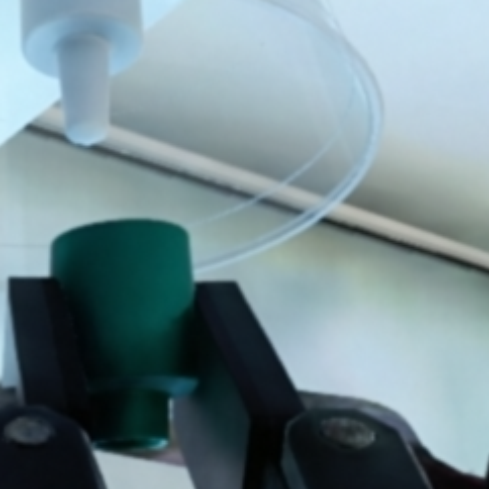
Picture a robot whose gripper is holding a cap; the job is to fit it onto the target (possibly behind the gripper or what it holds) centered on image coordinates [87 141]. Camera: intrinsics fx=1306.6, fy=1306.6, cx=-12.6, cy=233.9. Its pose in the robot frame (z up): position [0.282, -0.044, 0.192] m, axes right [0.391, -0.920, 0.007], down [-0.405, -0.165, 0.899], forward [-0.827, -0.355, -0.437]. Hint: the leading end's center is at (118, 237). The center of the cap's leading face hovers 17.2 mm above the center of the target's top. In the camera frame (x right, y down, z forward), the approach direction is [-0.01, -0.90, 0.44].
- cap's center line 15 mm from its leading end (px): (123, 349)
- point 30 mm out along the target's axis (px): (96, 341)
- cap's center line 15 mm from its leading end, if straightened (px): (124, 344)
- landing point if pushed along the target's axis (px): (112, 124)
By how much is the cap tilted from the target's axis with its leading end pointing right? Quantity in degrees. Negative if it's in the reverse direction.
+0.8
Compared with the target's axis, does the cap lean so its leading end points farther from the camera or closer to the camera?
closer
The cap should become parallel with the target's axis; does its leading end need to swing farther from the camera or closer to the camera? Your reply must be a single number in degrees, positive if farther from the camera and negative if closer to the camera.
+7.1
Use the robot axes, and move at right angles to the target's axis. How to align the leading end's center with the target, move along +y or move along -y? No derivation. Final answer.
+y
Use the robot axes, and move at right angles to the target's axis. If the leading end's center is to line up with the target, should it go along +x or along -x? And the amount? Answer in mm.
5.5 mm -x
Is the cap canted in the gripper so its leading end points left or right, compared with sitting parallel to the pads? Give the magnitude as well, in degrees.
0.2° left
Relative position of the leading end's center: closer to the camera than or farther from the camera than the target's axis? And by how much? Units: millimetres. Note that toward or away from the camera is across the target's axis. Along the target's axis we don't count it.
4.3 mm closer
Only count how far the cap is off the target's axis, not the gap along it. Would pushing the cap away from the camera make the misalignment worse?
No
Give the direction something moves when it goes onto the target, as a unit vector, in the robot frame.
[0.00, 0.00, -1.00]
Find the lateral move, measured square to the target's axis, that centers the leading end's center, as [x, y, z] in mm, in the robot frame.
[-5.5, 1.1, 0.0]
